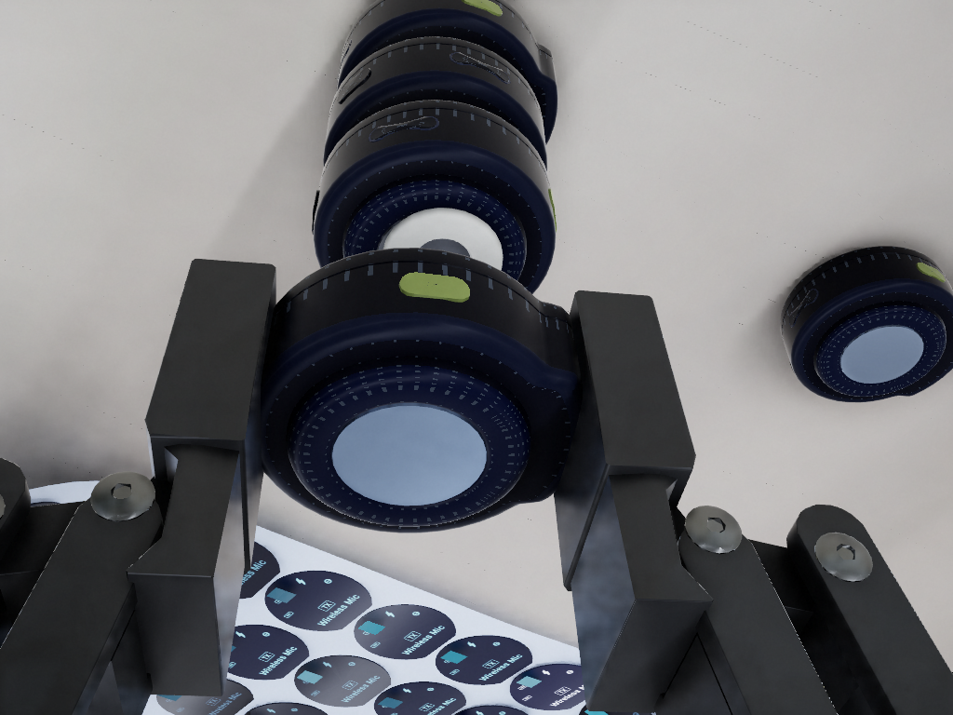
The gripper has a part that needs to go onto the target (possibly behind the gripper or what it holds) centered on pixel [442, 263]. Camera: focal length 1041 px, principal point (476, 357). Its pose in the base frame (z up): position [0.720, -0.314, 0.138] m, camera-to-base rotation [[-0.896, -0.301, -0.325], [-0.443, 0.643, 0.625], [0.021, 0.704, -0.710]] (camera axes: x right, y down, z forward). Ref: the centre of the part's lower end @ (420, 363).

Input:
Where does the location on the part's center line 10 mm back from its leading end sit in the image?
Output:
(419, 440)
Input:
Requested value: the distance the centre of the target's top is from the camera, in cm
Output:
12.3 cm
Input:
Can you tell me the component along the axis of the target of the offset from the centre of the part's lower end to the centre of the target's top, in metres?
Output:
0.0228
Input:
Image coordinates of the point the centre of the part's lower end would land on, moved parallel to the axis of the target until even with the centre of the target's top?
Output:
(423, 221)
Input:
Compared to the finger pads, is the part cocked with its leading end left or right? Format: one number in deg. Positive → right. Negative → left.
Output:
0.0
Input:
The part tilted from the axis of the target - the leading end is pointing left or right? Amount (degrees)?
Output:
0.9° left
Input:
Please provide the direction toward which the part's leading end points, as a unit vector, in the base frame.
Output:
[0.01, 0.01, -1.00]
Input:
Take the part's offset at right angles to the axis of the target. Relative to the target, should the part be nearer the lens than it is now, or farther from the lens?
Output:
Farther
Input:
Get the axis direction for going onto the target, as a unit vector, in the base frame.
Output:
[0.00, 0.00, -1.00]
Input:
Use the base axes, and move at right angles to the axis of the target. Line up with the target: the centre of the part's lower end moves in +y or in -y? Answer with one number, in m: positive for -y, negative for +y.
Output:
-0.0047
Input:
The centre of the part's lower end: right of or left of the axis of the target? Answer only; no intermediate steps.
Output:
Left
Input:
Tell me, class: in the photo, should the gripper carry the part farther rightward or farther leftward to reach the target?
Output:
It should carry it farther rightward.
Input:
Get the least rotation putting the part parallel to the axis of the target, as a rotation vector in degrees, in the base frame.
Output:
[-1, 1, 0]
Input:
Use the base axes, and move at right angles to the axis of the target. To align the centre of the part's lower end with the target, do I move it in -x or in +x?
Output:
-x
